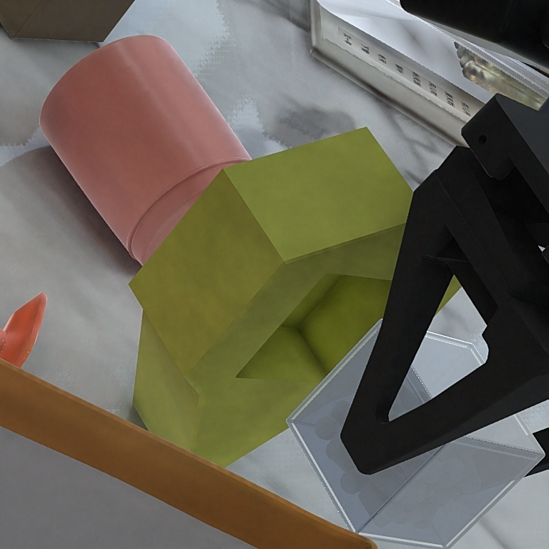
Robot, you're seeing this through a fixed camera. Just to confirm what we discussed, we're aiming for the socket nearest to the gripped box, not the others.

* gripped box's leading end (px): x=379, y=380
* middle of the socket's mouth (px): x=329, y=330
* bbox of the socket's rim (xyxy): [234, 272, 423, 383]
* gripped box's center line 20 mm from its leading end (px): x=411, y=432
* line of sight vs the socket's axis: 63°
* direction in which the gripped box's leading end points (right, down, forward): [-0.43, -0.70, 0.57]
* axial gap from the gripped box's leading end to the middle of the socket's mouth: 22 mm
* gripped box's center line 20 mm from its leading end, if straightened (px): x=414, y=433
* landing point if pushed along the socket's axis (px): x=341, y=323
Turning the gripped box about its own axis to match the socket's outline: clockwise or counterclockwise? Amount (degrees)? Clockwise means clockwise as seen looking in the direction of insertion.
4° counterclockwise
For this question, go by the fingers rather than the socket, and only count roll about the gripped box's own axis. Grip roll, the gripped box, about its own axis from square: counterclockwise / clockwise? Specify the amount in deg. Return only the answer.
1° counterclockwise
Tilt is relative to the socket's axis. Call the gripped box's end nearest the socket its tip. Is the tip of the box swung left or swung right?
It's swung right.
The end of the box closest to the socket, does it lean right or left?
It leans right.
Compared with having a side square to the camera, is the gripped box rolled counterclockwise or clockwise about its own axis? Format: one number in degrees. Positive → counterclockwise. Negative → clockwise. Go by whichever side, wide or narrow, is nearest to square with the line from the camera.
27
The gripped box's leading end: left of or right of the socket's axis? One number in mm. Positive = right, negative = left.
4
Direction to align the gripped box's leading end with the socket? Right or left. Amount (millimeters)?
4 mm left
